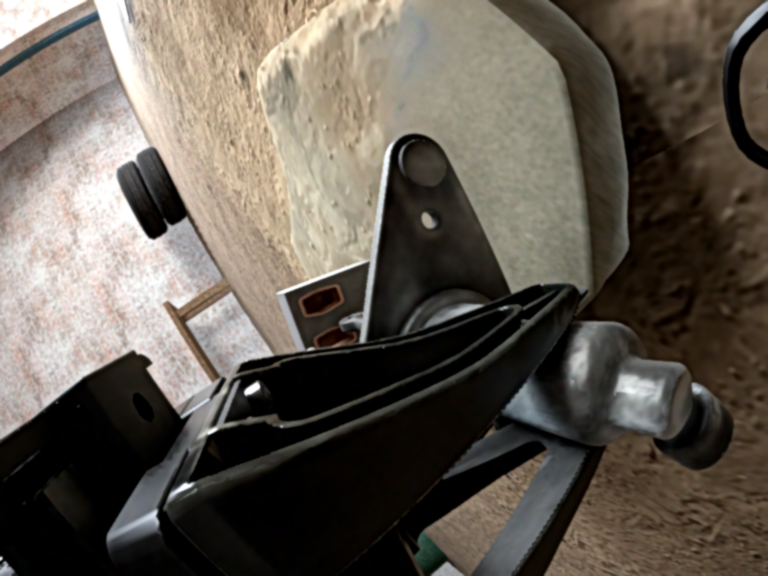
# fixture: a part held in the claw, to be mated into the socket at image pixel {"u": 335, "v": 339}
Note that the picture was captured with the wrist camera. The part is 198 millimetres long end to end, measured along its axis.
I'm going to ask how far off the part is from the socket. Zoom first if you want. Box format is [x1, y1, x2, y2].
[280, 260, 400, 380]
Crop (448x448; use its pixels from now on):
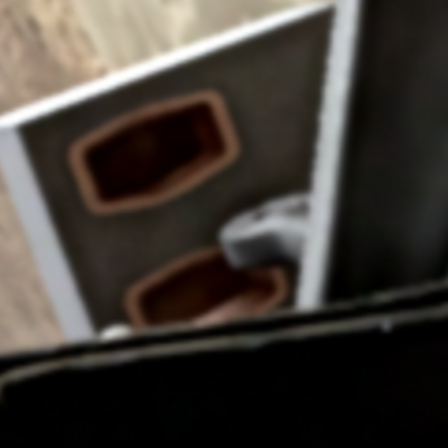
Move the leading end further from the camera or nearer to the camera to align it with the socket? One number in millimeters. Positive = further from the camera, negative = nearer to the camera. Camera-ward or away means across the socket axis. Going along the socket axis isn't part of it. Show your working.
Leading end at (264, 225), socket at (208, 296)
Gap along the axis ≈ 11.5 mm
Pushed straight in, it lands at (239, 222)
Its miss has a component of 15.7 px further from the camera
Scale that way ≈ 5.65 px/mm
Offset = 15.7 / 5.65 = 2.8 mm
=> -2.8
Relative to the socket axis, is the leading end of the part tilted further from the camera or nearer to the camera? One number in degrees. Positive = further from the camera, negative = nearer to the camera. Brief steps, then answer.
If it were straight, the part would be seen about 21° from end-on
It's seen about 18° from end-on
Its rear end leans 21 - 18 = 3° nearer to the camera, so its leading end points further from the camera
=> 3
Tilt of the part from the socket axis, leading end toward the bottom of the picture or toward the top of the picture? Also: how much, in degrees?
Up, 1°
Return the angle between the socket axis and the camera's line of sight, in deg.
19°
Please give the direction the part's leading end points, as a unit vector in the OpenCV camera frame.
[-0.38, 0.03, 0.92]
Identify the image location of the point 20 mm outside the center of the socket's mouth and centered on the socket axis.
(250, 308)
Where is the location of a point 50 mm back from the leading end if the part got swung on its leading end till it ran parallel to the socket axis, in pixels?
(403, 243)
